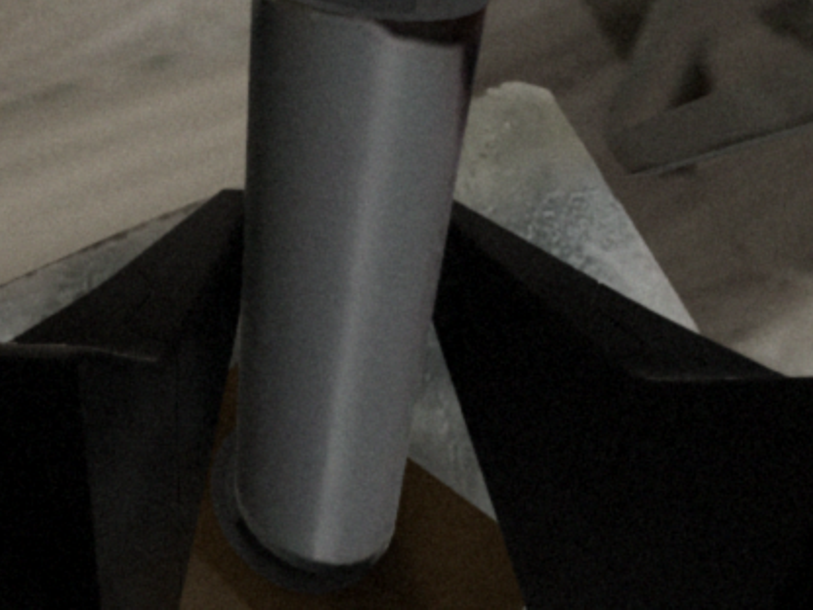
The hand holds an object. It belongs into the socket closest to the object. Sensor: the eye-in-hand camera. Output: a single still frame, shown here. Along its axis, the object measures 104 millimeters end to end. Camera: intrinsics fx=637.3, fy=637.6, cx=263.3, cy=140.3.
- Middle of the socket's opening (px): (297, 491)
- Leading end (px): (311, 499)
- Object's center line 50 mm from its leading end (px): (333, 291)
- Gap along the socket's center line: 7.7 mm
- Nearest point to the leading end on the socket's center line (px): (298, 471)
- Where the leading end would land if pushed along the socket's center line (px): (310, 519)
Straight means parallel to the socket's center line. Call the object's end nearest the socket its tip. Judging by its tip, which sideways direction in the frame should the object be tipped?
Right
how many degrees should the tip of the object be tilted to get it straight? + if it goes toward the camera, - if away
-10.5°
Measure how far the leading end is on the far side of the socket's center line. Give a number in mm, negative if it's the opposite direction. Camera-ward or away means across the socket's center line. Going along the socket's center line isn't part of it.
-5.4
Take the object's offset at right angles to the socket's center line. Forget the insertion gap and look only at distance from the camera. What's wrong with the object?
Too close to the camera.
